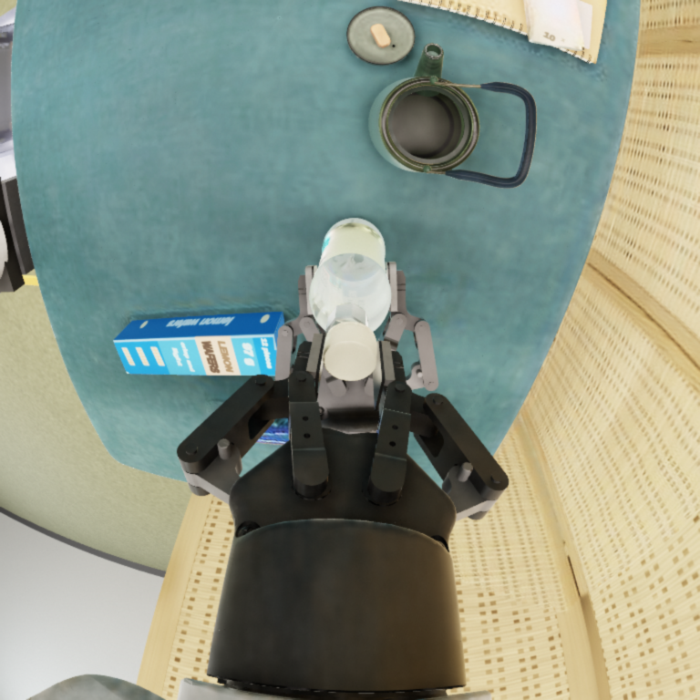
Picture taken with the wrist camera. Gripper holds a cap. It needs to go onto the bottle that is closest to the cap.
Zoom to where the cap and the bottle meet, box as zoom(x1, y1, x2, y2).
zoom(320, 280, 420, 380)
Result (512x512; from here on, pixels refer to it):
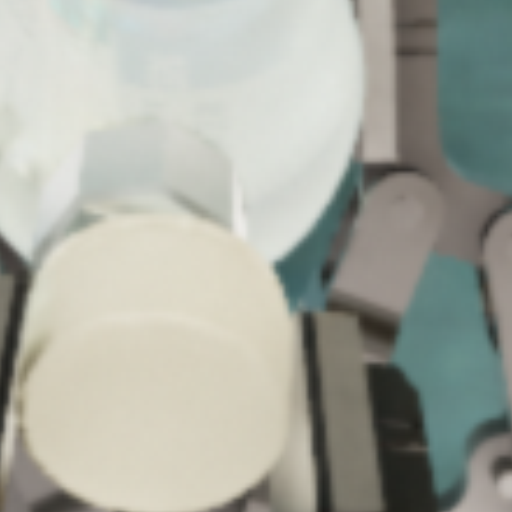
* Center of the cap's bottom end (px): (158, 314)
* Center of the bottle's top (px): (139, 276)
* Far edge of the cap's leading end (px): (151, 410)
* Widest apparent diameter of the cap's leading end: 257 px
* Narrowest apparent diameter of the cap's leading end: 199 px
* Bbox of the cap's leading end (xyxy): [30, 210, 287, 410]
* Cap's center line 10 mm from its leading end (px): (154, 371)
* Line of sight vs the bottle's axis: 32.6 deg
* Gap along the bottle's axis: 2.6 mm
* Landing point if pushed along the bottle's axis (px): (159, 302)
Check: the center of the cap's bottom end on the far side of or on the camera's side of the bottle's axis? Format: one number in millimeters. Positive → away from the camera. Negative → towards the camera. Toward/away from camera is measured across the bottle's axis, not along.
3.5
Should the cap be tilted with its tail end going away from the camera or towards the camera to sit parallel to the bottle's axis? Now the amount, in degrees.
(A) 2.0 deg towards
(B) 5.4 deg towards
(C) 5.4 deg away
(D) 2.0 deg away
B
